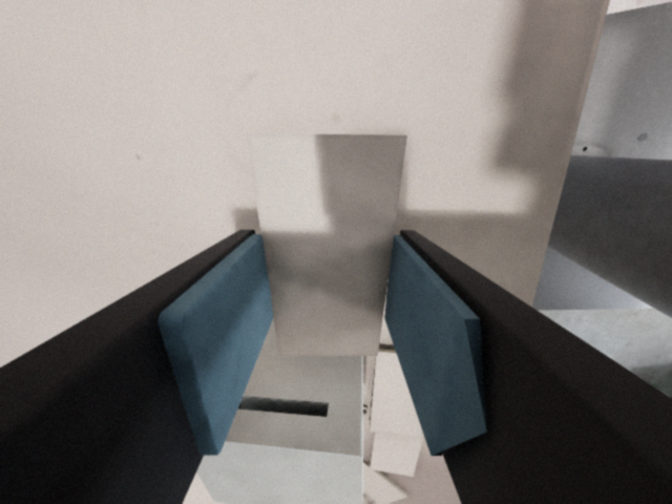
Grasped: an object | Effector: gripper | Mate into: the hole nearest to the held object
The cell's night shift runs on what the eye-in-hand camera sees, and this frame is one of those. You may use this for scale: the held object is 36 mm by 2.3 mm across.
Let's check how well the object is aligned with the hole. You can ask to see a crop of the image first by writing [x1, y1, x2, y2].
[110, 100, 490, 480]
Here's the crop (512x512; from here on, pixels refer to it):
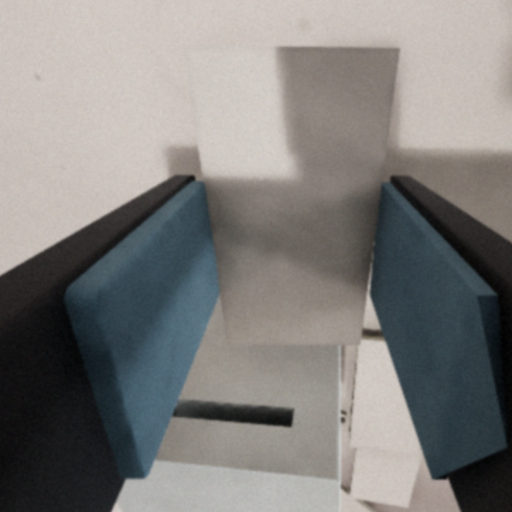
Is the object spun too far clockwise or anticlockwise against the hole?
anticlockwise
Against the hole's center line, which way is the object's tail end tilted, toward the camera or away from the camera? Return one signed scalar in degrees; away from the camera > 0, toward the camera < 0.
-3
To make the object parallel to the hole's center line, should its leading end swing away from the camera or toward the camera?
toward
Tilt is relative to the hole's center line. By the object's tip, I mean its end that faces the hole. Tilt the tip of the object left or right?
Right
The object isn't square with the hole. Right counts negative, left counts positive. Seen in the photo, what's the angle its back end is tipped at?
-3°
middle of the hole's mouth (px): (228,411)
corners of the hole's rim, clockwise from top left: (171,398), (294,408), (291,427), (162,415)
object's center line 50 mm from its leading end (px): (293,169)
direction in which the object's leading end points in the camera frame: [-0.01, 0.89, 0.45]
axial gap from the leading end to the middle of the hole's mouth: 24 mm
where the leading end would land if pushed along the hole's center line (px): (299,398)
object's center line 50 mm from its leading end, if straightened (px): (278,166)
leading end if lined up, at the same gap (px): (214,354)
